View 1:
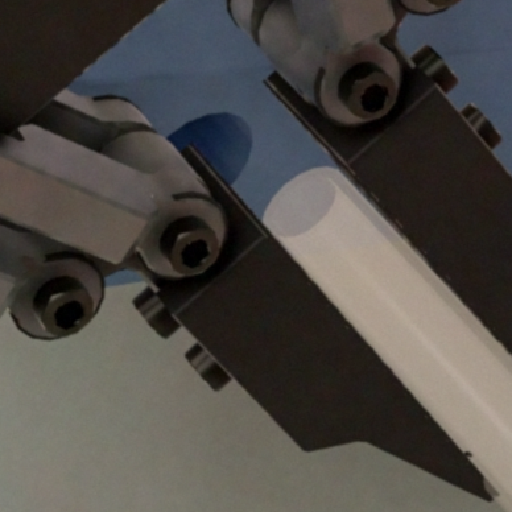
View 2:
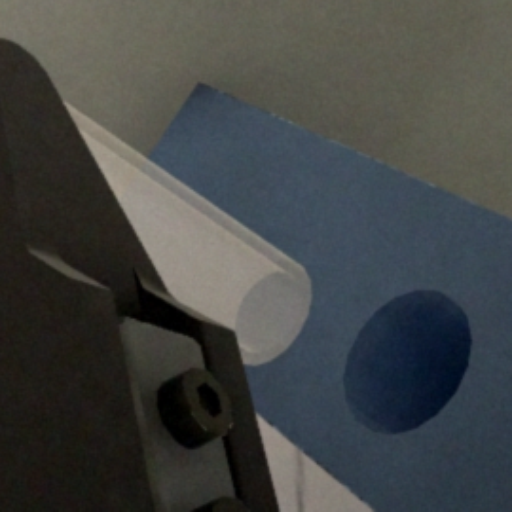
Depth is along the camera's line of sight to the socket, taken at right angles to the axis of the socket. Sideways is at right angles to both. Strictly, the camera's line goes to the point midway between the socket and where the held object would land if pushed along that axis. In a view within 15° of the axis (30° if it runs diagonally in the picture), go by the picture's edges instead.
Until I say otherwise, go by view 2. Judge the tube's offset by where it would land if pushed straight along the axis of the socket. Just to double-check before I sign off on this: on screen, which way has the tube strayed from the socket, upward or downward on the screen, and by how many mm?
Downward, 4.5 mm

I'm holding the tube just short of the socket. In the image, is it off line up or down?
down

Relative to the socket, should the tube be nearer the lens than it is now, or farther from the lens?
Nearer

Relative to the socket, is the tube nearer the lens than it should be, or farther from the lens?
Farther
